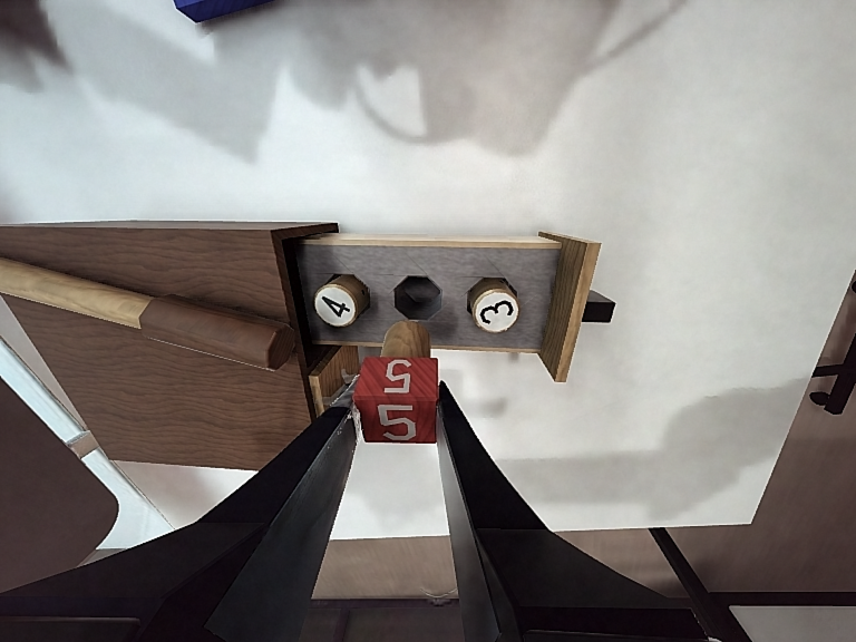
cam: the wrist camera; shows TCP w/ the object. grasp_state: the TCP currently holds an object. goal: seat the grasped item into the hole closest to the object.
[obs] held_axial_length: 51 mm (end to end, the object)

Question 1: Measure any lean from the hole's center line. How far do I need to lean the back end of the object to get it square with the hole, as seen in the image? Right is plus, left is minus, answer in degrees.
-7°
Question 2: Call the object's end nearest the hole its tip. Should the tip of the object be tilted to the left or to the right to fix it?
The tip should be tilted to the right.
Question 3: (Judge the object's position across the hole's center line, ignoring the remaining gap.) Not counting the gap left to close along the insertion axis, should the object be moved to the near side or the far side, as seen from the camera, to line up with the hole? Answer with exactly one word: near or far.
near
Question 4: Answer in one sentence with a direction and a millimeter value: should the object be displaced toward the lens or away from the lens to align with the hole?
It should be displaced 12.0 mm toward the lens.
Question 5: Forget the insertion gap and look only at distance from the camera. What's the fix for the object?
Move it toward the camera.
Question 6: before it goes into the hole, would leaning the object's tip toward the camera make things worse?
yes
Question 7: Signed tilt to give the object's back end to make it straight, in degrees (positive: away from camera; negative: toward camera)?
-12°
